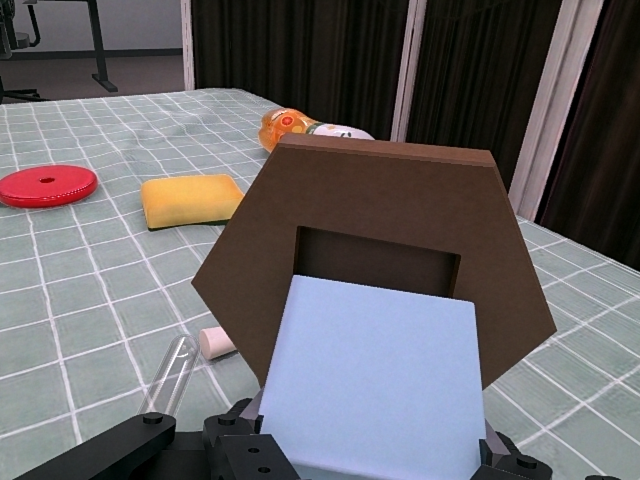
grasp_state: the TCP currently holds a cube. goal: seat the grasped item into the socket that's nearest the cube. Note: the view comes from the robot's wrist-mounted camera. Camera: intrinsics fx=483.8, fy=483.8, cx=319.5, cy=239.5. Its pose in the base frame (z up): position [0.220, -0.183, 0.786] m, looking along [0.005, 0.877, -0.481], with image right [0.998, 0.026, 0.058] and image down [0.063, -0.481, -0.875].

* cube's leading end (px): (372, 339)
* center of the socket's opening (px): (366, 306)
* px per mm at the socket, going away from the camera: 1.8
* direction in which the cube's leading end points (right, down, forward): [0.16, -0.68, 0.72]
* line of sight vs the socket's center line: 36.0°
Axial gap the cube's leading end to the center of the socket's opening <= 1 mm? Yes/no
no
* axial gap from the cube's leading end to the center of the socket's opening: 16.7 mm
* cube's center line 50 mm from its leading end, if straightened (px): (363, 438)
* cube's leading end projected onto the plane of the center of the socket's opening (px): (374, 315)
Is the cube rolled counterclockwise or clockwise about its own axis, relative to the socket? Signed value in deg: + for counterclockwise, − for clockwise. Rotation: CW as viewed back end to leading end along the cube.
1.5
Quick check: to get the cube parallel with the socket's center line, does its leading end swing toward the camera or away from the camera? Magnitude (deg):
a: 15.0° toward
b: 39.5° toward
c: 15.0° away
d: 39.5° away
c
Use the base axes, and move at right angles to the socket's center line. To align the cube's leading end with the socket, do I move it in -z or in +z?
+z
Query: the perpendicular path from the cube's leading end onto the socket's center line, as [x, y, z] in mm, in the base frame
[-4.3, 0.6, 4.3]
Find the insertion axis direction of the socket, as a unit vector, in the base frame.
[0.13, 0.99, 0.00]
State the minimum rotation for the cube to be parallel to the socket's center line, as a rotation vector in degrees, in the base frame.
[-15, 2, 0]
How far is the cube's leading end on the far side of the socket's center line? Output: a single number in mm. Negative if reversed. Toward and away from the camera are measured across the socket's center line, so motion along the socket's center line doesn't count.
4.4
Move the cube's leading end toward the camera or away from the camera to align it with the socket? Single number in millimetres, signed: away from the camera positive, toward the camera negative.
-4.4
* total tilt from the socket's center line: 15.0°
